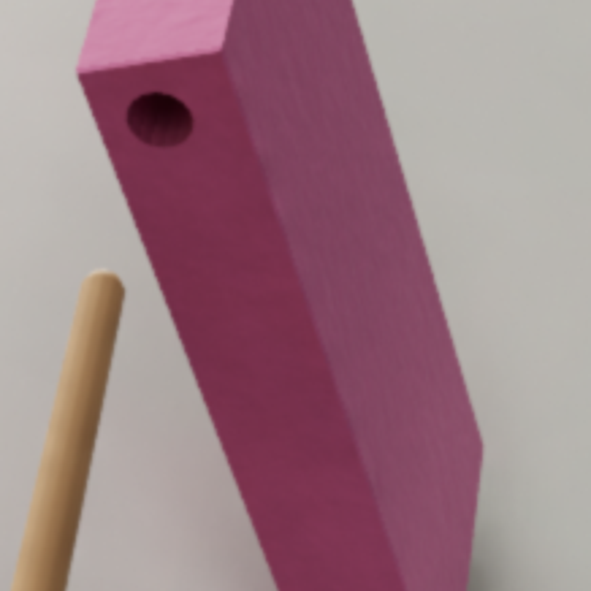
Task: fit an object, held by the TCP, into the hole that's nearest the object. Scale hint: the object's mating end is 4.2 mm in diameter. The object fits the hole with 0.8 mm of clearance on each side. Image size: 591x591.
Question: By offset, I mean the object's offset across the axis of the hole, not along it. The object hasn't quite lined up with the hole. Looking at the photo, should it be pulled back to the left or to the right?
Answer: It should be pulled back to the right.
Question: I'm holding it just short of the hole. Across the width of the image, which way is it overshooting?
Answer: To the left.
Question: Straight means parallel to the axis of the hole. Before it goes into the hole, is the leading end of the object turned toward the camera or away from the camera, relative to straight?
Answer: toward
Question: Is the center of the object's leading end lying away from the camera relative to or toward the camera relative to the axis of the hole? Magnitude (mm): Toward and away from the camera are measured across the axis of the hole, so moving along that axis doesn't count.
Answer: Away, 3.8 mm
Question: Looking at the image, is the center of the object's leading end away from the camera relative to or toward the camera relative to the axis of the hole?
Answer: Away
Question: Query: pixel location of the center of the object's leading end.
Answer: (106, 275)
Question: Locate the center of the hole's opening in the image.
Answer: (159, 120)
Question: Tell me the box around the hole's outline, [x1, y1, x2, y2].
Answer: [126, 93, 193, 147]
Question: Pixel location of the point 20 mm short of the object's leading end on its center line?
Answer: (63, 473)
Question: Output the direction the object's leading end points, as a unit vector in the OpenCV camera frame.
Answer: [0.16, -0.87, 0.47]
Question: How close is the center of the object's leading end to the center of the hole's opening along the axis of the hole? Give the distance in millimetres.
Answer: 16.8 mm
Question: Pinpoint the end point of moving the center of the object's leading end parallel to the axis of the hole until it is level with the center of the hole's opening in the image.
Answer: (138, 149)
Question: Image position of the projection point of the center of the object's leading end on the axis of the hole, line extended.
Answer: (127, 246)
